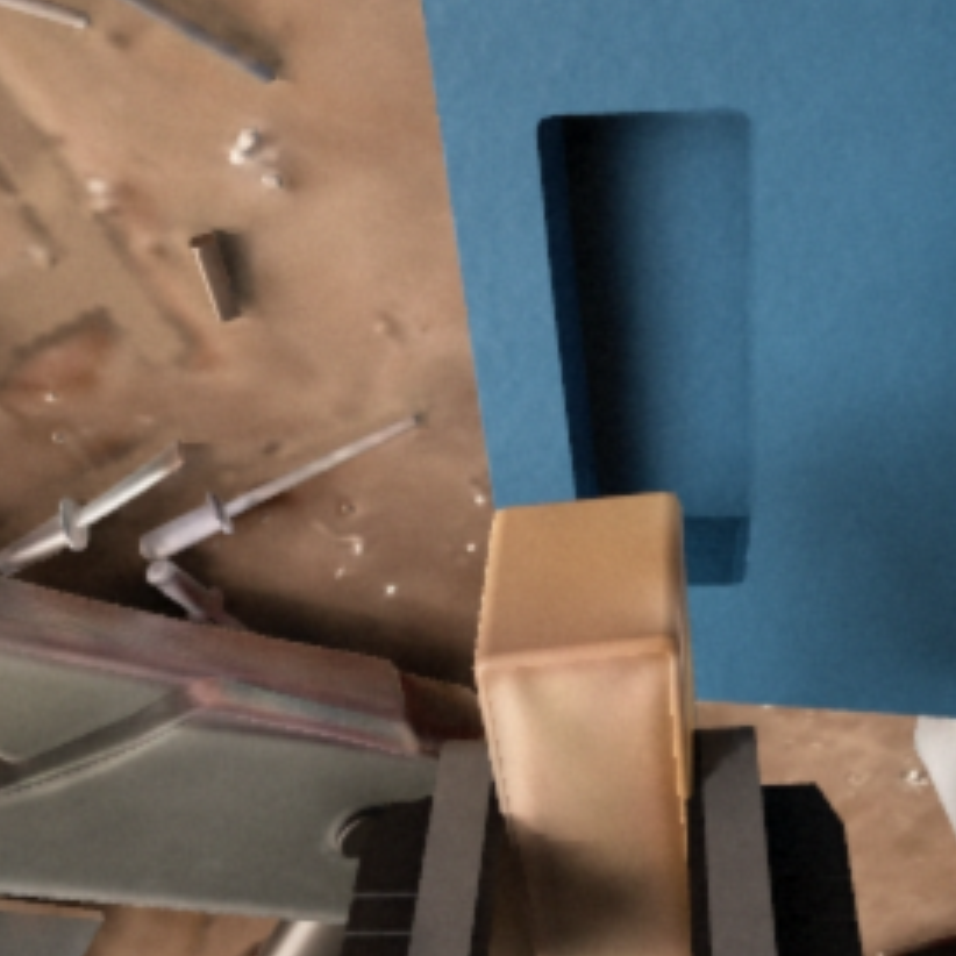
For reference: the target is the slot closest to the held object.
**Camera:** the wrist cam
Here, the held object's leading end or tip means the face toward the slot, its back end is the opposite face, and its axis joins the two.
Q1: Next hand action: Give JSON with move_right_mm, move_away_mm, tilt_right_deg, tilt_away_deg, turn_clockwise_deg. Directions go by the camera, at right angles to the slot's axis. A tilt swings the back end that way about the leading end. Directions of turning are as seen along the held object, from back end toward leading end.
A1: {"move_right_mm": -3.1, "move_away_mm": -18.6, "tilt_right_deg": -6, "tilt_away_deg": 5, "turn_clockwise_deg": 2}
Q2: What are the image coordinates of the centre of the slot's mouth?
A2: (654, 378)
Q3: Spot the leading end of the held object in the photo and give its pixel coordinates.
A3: (614, 727)
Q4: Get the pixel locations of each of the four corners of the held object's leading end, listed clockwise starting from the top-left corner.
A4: (490, 499), (680, 487), (713, 910), (562, 914)
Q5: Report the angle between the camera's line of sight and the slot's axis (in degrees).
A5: 37°
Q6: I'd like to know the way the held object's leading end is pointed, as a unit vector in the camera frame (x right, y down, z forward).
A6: [0.05, -0.62, 0.78]
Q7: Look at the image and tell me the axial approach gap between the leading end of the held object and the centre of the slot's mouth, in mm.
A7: 34 mm
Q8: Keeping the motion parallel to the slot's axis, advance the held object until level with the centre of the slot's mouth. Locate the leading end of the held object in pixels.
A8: (656, 510)
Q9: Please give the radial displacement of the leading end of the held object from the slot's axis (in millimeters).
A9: 19 mm
